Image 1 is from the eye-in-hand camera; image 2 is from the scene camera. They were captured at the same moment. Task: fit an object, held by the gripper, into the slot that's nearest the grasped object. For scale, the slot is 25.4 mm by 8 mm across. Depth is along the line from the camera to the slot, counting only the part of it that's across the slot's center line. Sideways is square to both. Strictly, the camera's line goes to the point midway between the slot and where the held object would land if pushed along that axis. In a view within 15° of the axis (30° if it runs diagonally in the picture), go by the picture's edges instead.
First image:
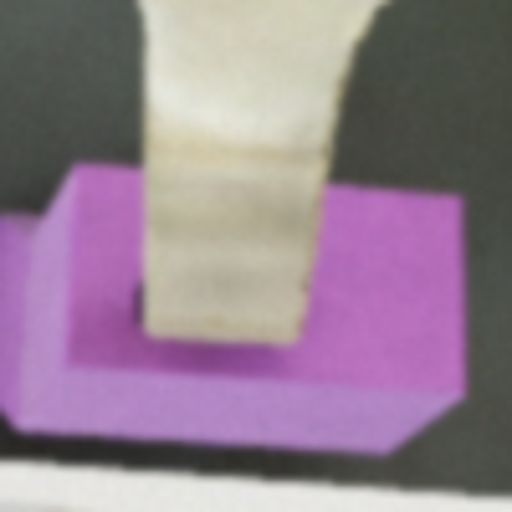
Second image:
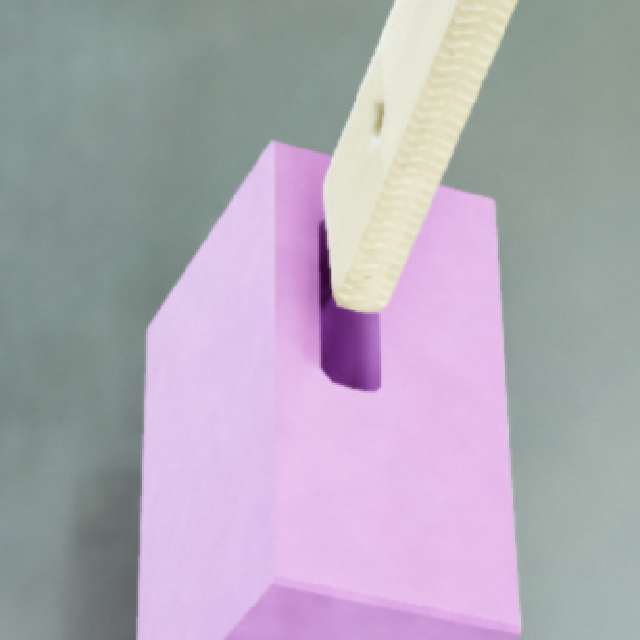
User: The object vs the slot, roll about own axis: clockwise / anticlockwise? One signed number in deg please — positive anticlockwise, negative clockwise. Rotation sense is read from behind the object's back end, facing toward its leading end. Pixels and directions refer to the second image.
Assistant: -1
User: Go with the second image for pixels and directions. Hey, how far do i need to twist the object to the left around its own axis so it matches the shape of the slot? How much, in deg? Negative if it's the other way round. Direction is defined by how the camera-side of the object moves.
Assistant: -1
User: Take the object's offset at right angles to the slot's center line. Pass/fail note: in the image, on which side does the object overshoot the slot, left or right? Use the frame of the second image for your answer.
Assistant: Left
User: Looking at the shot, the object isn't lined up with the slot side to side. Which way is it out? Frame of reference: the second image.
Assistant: Left
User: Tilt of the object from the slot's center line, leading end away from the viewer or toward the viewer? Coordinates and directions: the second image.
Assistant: toward
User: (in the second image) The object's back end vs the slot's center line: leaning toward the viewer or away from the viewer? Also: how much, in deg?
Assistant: away, 7°
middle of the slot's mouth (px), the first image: [213, 309]
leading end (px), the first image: [222, 321]
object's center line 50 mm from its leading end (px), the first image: [232, 259]
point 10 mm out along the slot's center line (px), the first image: [227, 292]
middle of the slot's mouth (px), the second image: [349, 303]
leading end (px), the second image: [348, 255]
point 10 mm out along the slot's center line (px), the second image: [383, 258]
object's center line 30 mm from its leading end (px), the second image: [434, 63]
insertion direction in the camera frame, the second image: [-0.39, 0.50, 0.77]
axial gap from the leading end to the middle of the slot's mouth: 8.5 mm
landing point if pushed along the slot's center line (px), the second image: [320, 293]
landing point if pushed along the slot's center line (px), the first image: [210, 334]
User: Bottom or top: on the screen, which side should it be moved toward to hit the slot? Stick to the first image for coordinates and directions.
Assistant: top
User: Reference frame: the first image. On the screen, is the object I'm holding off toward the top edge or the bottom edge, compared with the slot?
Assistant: bottom
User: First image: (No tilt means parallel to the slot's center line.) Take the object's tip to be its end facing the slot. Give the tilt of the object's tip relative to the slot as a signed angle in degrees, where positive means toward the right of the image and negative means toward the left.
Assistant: +11°
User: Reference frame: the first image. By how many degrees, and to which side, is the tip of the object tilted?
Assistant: 11° to the right
